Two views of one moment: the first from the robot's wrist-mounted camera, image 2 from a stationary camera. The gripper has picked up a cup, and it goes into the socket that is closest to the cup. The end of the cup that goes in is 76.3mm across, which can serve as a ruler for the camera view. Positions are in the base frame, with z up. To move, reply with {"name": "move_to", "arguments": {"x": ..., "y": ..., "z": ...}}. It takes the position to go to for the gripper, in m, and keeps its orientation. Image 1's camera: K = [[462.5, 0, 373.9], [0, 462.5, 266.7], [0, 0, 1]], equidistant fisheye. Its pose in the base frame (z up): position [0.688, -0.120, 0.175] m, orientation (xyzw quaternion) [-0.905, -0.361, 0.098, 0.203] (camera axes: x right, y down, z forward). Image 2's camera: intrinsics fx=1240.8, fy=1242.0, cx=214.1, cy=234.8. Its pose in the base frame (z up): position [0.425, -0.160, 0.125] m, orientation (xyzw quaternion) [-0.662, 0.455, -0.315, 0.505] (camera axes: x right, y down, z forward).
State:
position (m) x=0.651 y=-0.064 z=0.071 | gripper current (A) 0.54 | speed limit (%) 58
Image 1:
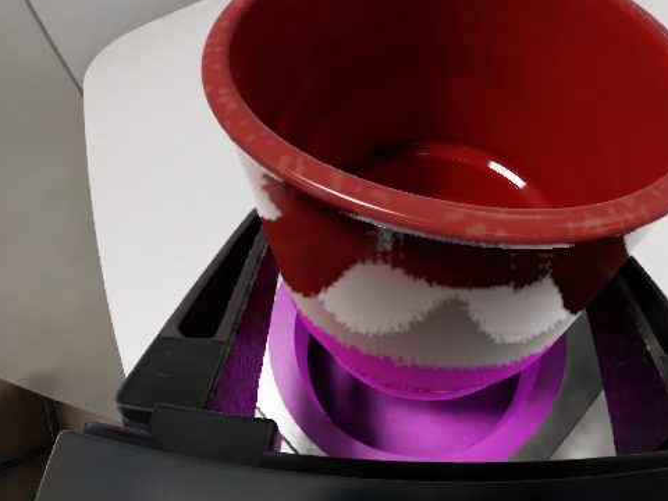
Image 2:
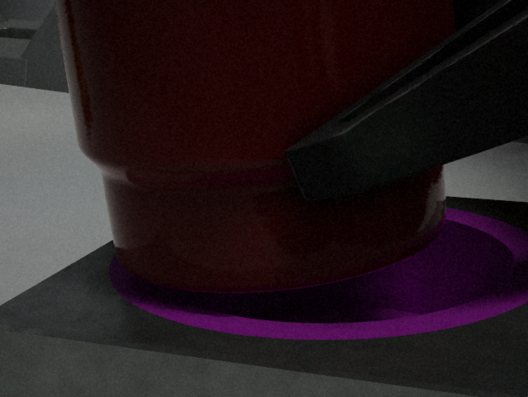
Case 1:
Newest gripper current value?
0.54 A
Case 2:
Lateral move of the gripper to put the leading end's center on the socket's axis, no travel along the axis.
{"name": "move_to", "arguments": {"x": 0.657, "y": -0.073, "z": 0.071}}
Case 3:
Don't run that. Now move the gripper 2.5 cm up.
{"name": "move_to", "arguments": {"x": 0.651, "y": -0.064, "z": 0.096}}
